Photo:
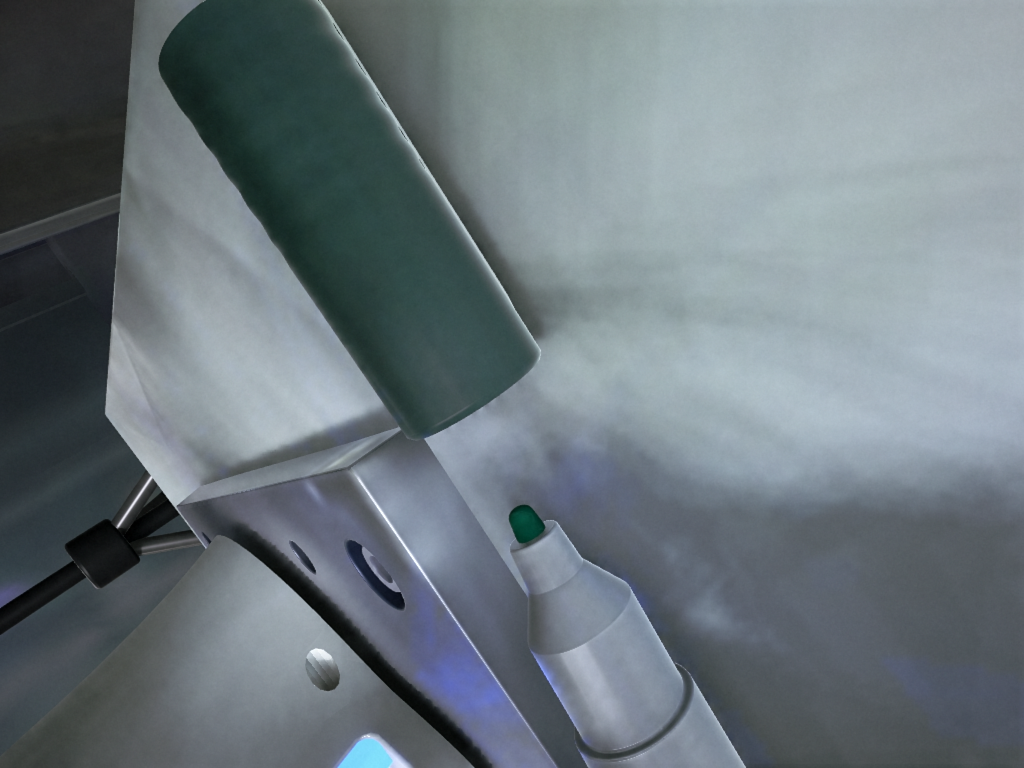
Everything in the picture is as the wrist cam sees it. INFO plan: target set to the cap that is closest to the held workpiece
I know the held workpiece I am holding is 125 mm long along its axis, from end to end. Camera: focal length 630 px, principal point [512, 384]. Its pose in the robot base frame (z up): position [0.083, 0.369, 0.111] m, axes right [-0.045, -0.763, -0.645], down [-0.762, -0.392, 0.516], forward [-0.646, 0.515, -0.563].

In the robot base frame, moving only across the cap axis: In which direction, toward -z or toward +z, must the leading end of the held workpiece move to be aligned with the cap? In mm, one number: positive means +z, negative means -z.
+2

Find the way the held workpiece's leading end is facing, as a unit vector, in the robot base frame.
[0.73, 0.68, -0.09]

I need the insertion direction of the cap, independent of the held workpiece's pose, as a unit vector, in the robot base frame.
[0.76, 0.65, 0.01]

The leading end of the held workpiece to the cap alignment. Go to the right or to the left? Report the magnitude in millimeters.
right, 3 mm

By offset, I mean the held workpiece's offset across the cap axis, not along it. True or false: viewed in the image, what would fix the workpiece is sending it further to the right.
True

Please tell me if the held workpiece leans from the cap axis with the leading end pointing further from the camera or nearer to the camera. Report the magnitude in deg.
further, 5 degrees

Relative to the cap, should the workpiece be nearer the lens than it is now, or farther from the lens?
Nearer

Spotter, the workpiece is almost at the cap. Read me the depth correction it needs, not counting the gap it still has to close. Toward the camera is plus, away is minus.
+10 mm

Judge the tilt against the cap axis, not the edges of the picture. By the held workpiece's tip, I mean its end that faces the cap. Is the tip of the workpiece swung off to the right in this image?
Yes.
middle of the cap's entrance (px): [476, 396]
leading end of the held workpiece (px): [516, 507]
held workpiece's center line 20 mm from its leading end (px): [593, 640]
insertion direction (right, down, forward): [-0.54, -0.83, -0.16]
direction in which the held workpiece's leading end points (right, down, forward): [-0.49, -0.87, -0.07]
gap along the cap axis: 16 mm
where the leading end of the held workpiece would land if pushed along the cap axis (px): [446, 402]
